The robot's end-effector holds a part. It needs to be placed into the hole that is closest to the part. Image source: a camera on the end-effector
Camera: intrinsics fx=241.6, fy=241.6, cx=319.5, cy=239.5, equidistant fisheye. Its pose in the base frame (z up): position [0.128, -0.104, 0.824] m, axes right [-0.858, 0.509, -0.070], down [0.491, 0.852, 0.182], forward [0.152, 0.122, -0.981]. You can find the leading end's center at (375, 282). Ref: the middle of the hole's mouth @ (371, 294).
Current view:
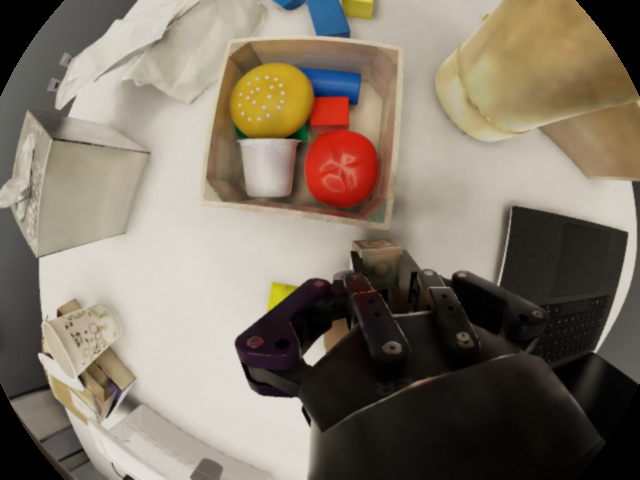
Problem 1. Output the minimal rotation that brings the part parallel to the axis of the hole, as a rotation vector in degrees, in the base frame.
[1, 0, 0]
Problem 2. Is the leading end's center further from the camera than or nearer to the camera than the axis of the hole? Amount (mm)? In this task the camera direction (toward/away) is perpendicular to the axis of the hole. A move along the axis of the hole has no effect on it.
Further, 8.0 mm
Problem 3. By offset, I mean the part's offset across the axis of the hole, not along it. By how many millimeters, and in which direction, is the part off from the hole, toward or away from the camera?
8.0 mm away from the camera
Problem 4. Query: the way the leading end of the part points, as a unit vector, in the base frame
[0.47, 0.88, -0.02]
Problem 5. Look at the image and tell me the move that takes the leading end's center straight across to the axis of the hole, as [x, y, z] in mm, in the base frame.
[3.4, -1.8, 7.5]
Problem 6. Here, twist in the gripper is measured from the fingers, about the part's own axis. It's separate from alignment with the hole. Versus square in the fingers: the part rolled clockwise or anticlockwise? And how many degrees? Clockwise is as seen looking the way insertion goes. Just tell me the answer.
Anticlockwise, 7°
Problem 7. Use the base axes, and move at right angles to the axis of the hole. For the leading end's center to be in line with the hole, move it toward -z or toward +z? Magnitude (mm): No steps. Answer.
+z, 7.5 mm
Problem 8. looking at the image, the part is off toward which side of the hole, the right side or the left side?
the right side
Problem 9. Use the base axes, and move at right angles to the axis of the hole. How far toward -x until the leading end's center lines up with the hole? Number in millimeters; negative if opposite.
-3.4
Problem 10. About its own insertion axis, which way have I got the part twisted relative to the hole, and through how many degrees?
Counterclockwise, through 9 degrees.
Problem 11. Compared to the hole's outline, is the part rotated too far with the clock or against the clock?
against
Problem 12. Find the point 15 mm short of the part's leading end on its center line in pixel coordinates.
(375, 262)
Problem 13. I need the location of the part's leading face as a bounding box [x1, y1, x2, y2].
[352, 274, 400, 291]
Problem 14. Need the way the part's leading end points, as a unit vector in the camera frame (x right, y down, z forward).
[0.04, 0.98, 0.19]
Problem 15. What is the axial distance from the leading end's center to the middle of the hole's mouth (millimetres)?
6.4 mm
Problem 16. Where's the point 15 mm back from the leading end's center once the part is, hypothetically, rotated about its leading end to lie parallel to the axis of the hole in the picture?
(375, 262)
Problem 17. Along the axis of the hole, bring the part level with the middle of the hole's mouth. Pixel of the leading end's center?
(374, 290)
